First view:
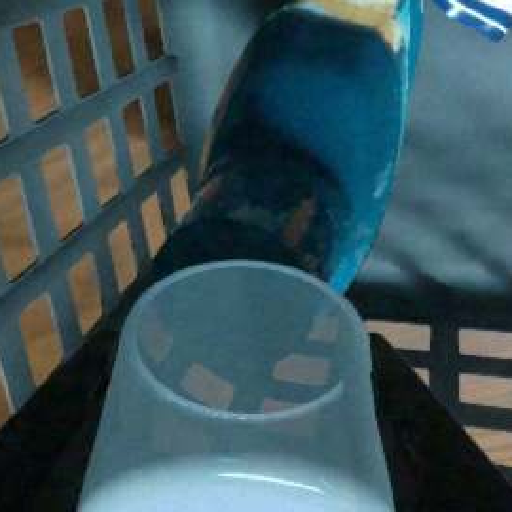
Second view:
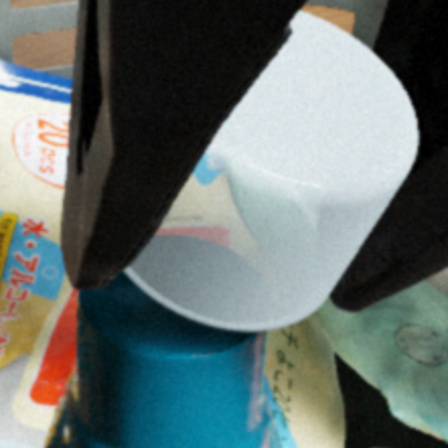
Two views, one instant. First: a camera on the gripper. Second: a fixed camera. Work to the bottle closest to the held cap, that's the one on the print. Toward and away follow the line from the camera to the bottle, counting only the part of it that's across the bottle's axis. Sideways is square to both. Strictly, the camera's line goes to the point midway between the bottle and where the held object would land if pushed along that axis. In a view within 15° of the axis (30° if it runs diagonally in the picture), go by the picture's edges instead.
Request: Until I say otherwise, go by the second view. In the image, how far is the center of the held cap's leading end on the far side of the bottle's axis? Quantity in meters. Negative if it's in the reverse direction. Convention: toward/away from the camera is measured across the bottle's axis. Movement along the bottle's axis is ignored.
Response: 0.0010

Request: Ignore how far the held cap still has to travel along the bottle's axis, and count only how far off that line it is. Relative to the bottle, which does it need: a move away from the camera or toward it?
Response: toward

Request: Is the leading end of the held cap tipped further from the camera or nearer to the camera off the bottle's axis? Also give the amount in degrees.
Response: 9 deg further

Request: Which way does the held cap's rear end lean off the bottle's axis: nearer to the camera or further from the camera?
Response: Nearer

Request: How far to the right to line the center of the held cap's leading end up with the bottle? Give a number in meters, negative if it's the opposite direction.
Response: -0.0051
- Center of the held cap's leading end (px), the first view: (245, 346)
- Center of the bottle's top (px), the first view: (228, 299)
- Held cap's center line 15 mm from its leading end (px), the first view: (240, 451)
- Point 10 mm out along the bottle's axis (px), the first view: (206, 341)
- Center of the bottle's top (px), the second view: (173, 287)
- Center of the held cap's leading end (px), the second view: (215, 232)
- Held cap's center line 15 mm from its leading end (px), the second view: (255, 155)
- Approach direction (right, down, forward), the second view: [0.03, 0.82, 0.57]
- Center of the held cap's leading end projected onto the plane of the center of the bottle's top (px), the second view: (212, 285)
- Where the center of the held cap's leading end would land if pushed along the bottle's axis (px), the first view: (262, 307)

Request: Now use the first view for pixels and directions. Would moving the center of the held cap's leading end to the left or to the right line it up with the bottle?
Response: Left

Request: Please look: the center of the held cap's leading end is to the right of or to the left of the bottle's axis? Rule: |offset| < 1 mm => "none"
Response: Right
